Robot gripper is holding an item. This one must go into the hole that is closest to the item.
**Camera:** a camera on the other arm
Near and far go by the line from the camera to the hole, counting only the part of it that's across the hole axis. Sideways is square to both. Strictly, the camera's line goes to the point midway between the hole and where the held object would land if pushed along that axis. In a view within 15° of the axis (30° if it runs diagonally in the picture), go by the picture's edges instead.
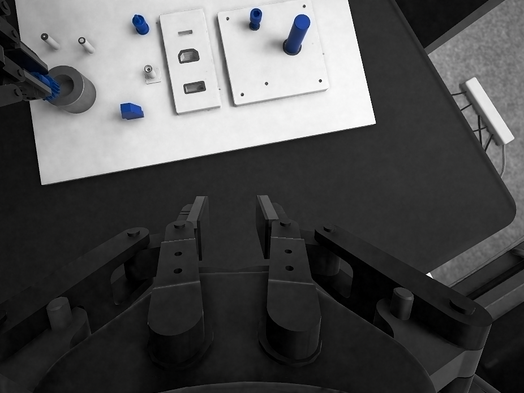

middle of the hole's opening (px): (62, 85)
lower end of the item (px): (48, 90)
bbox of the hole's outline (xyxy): [50, 74, 74, 96]
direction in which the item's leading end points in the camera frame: [-0.13, 0.09, 0.99]
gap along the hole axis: 13 mm
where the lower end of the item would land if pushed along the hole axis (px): (57, 95)

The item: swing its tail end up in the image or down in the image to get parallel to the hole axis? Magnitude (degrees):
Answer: 5 degrees down

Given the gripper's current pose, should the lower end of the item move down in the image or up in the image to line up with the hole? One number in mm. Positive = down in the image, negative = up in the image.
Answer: -11

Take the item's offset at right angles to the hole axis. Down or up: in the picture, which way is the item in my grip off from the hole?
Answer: down

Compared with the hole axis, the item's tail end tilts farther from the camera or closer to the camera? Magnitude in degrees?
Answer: 4 degrees closer
